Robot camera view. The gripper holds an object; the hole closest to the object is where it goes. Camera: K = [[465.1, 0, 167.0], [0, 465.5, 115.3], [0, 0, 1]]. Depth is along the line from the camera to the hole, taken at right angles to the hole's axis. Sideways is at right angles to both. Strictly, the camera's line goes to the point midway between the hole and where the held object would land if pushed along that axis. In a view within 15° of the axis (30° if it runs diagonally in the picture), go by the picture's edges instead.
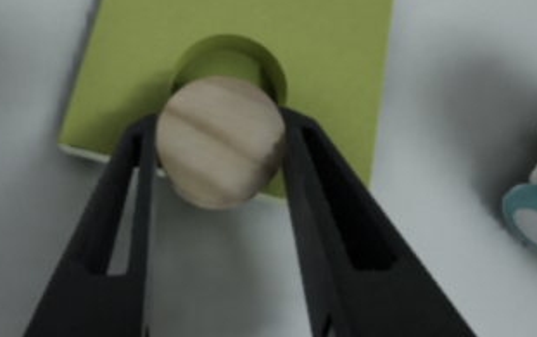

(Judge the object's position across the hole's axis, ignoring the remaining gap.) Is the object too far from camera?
No
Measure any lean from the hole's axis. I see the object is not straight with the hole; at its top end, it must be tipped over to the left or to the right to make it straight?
It must be tipped to the right.
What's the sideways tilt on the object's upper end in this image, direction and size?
Left, 3°
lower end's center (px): [216, 153]
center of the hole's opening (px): [228, 87]
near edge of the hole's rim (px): [203, 138]
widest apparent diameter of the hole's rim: 117 px
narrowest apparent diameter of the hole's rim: 110 px
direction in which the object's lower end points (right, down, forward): [0.05, 0.27, 0.96]
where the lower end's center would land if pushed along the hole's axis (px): [213, 157]
